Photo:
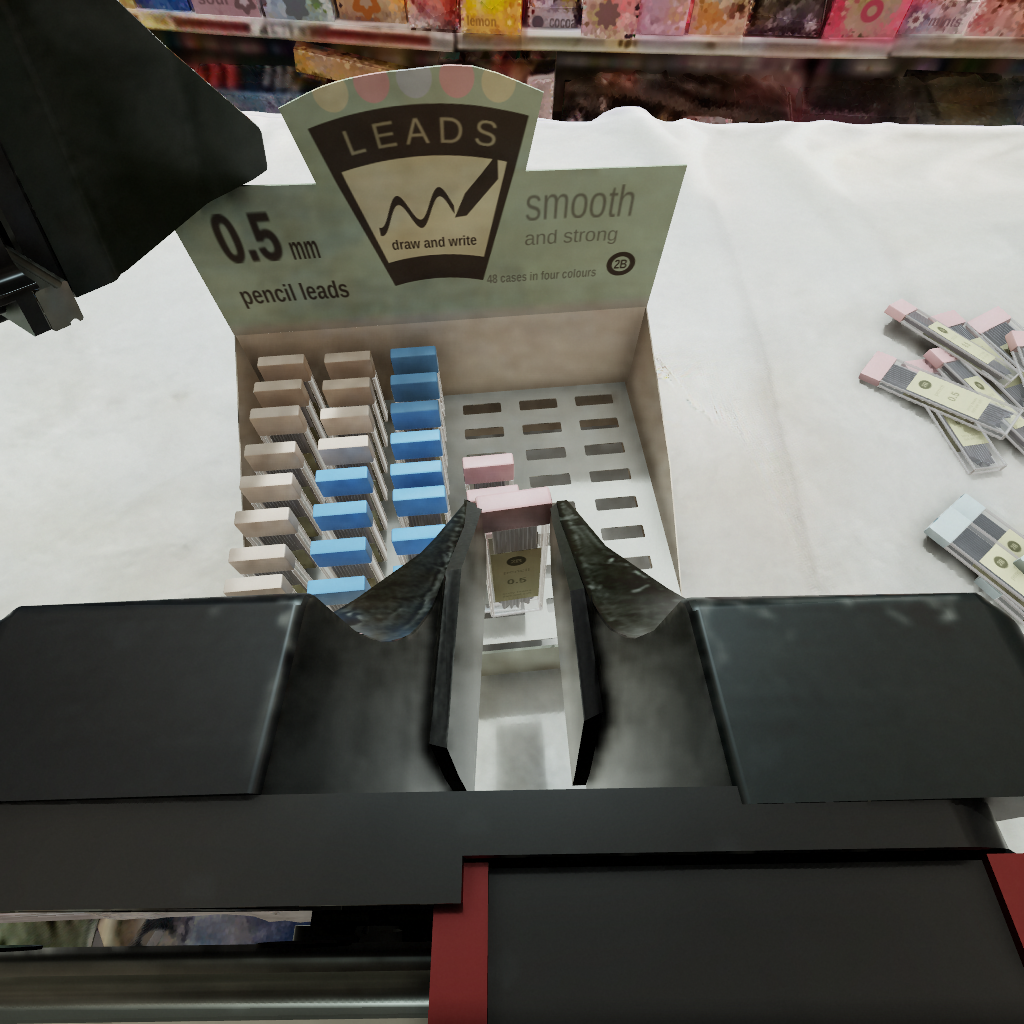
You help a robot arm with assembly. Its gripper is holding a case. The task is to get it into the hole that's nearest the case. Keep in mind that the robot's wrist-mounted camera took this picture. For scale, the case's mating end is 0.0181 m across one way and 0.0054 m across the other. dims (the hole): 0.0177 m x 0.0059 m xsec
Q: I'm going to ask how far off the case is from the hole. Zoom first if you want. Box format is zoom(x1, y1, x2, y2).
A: zoom(400, 490, 590, 680)
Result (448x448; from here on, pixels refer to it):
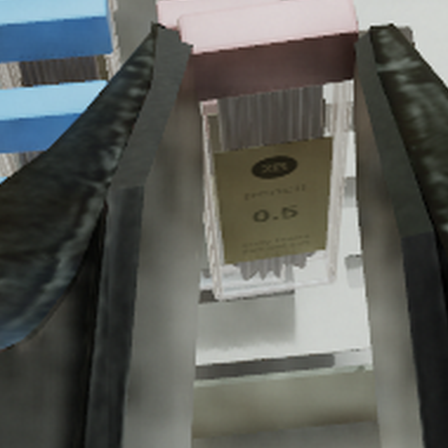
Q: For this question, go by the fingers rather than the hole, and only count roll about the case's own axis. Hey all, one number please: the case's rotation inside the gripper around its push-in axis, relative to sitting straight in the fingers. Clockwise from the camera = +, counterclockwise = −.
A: -7.8°
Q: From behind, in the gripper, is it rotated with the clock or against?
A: against
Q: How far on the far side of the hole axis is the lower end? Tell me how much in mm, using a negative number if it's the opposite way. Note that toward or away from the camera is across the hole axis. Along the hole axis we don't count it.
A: -6.3
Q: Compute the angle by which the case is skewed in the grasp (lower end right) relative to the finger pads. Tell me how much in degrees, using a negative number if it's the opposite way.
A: -0.4
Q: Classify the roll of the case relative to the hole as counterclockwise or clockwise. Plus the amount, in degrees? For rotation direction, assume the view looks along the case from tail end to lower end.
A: 2.9 degrees counterclockwise
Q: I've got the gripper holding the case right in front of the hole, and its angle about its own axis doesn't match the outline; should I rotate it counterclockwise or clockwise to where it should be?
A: Rotate it 2.9° clockwise.
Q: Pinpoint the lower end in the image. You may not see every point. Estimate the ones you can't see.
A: [273, 277]
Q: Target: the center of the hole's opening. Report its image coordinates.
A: [239, 282]
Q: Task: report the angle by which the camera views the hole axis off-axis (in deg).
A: 20.5
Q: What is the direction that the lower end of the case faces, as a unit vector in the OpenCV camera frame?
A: [0.01, 0.49, 0.87]
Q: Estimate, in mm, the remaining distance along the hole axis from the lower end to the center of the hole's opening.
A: 19.0 mm
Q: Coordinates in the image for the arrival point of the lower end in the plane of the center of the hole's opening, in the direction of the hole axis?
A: [272, 319]
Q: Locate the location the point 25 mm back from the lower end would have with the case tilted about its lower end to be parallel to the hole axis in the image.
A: [275, 209]
